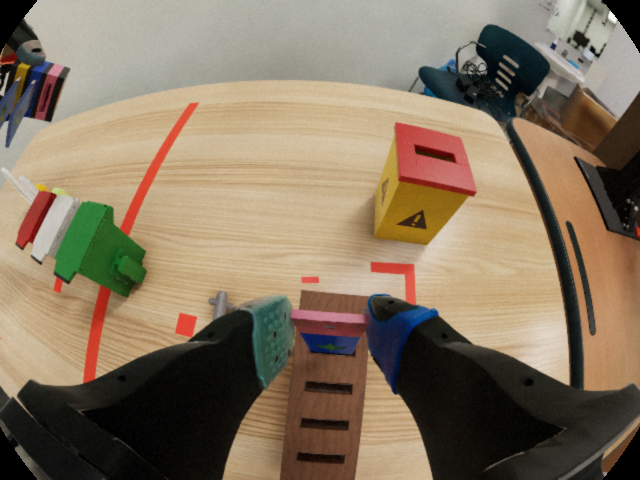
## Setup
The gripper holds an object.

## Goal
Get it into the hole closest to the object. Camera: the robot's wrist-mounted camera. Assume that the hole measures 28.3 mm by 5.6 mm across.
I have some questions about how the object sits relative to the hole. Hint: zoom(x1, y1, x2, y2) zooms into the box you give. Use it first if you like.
zoom(290, 300, 400, 410)
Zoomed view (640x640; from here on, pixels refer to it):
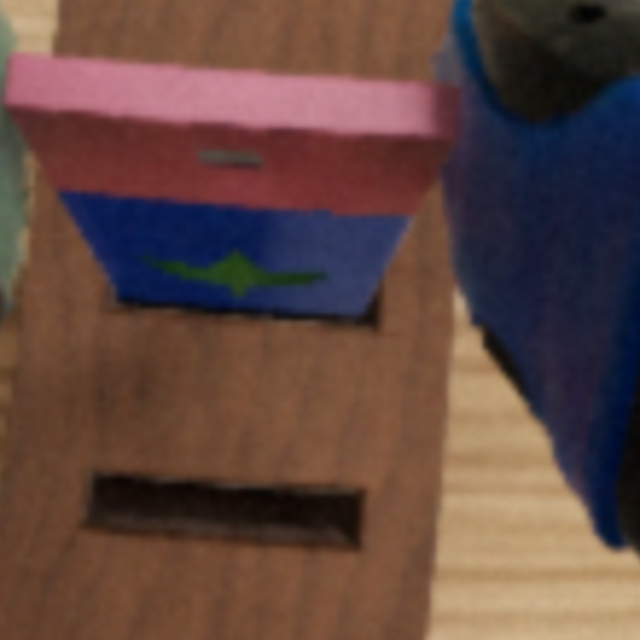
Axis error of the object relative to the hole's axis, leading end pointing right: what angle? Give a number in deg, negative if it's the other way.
4
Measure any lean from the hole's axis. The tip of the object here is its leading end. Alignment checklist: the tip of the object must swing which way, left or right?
left
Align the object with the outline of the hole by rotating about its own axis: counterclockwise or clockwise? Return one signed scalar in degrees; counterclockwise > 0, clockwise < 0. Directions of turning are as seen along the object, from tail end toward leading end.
0
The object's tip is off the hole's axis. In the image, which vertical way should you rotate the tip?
Up
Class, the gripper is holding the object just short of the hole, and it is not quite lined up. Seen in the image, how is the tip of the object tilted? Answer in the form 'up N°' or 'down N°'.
down 7°
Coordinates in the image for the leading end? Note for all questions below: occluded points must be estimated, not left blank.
[241, 293]
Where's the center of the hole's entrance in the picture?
[242, 291]
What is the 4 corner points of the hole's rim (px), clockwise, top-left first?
[108, 249], [380, 272], [376, 330], [102, 308]
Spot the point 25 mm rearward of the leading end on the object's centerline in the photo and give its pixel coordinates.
[238, 253]
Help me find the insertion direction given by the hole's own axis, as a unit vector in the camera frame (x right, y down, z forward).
[-0.03, 0.44, 0.90]
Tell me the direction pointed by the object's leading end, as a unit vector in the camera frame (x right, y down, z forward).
[0.05, 0.55, 0.83]
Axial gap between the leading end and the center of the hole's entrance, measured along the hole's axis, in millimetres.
Can't tell exactly from nearly end-on: probably 0 to 4 mm. A side view would help.
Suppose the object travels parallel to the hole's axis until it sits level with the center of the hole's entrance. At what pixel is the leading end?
[239, 294]
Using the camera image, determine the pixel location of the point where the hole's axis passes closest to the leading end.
[244, 291]
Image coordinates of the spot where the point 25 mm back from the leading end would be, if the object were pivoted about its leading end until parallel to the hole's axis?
[261, 286]
